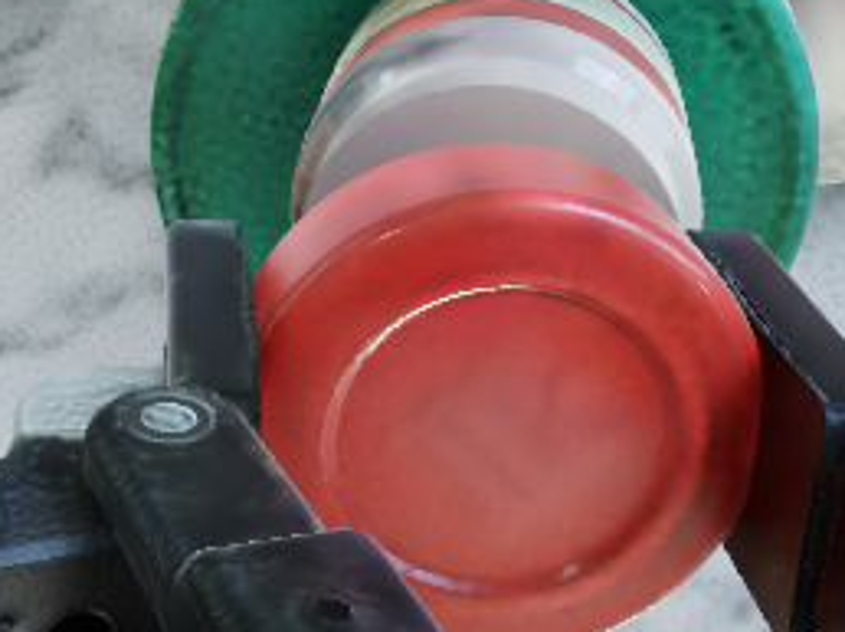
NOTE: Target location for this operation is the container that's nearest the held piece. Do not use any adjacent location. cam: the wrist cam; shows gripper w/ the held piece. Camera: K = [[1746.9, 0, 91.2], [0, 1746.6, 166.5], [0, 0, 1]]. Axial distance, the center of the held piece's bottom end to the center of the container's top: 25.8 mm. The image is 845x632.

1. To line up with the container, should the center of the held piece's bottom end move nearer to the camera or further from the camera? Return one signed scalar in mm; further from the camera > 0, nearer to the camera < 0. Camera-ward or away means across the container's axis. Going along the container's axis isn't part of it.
0.3

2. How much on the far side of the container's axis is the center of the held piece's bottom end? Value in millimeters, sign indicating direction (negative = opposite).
-0.3

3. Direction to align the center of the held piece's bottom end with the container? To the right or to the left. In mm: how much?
right, 0.1 mm

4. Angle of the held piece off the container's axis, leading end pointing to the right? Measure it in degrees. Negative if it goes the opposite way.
-12

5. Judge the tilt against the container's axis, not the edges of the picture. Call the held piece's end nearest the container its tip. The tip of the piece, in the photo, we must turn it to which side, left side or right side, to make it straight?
right

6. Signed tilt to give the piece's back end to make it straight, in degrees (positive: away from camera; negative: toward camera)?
-2°

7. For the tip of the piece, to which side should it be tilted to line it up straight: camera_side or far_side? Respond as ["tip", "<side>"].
["tip", "far_side"]

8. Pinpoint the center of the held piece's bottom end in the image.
(474, 369)

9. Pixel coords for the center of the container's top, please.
(485, 268)

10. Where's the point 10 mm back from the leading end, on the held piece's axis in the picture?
(494, 424)

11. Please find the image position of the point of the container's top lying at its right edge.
(687, 289)

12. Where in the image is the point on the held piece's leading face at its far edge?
(452, 576)

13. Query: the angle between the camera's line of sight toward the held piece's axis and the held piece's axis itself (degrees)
29 degrees

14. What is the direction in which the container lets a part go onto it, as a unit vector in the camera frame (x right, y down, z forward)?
[0.24, -0.31, 0.92]

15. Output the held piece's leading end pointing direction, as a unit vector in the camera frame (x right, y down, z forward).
[0.03, -0.35, 0.93]

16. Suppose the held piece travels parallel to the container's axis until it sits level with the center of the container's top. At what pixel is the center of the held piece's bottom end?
(484, 265)

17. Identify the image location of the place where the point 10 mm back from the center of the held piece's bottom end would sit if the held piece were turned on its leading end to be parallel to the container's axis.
(469, 418)
